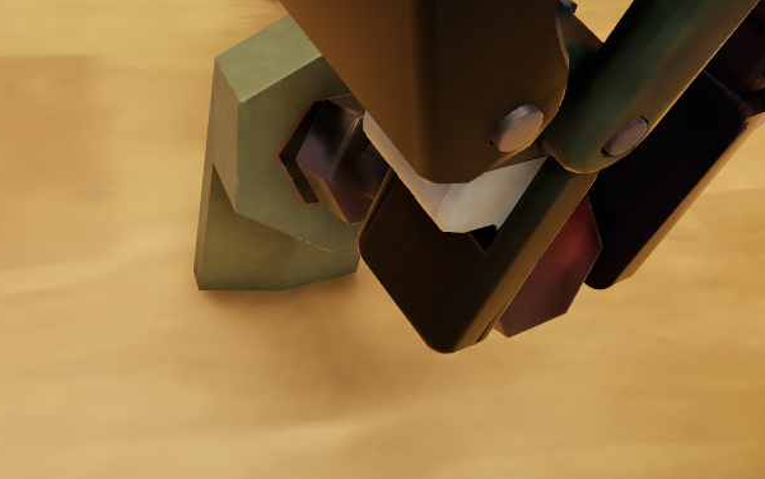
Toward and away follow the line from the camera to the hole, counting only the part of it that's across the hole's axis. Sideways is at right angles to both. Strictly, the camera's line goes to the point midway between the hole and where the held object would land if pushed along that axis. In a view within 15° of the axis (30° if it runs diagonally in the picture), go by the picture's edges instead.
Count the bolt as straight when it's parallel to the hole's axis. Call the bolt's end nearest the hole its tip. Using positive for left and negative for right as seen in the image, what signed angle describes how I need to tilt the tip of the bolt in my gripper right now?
-15°
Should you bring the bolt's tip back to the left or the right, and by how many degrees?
The right, 15°
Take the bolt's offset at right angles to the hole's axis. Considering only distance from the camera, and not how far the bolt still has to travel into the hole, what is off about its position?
It is too close to the camera
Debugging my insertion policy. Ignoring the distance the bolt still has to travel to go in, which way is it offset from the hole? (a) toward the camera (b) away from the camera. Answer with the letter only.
a
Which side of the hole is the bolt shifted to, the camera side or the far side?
The camera side, 3.4 mm.
